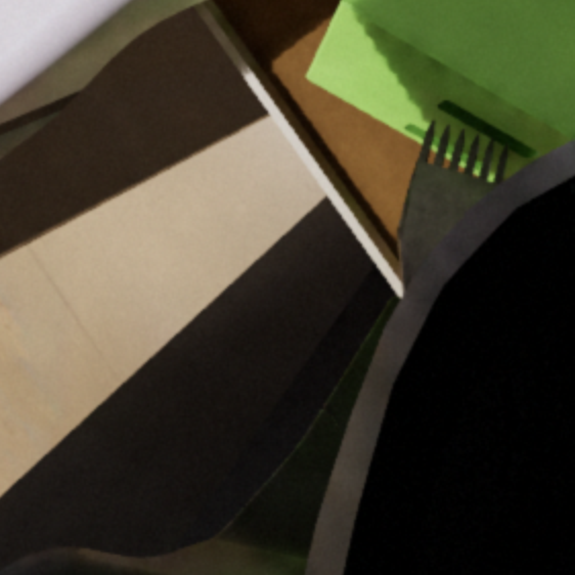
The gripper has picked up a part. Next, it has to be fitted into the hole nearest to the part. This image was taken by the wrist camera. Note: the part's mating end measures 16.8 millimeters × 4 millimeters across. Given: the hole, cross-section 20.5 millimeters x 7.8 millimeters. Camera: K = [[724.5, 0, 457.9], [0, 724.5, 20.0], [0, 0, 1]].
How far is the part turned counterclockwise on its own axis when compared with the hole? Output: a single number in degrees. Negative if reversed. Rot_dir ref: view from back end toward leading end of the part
6
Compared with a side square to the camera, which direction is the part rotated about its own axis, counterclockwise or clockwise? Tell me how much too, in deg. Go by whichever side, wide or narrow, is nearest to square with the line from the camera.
9 degrees clockwise
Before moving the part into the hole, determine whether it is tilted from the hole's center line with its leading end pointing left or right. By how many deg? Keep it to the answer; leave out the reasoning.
11 degrees left
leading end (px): [471, 131]
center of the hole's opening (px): [487, 129]
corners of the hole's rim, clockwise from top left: [435, 106], [446, 98], [541, 154], [525, 158]
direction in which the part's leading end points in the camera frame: [0.25, -0.90, 0.36]
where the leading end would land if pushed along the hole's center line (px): [474, 124]
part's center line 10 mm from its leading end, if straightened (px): [447, 179]
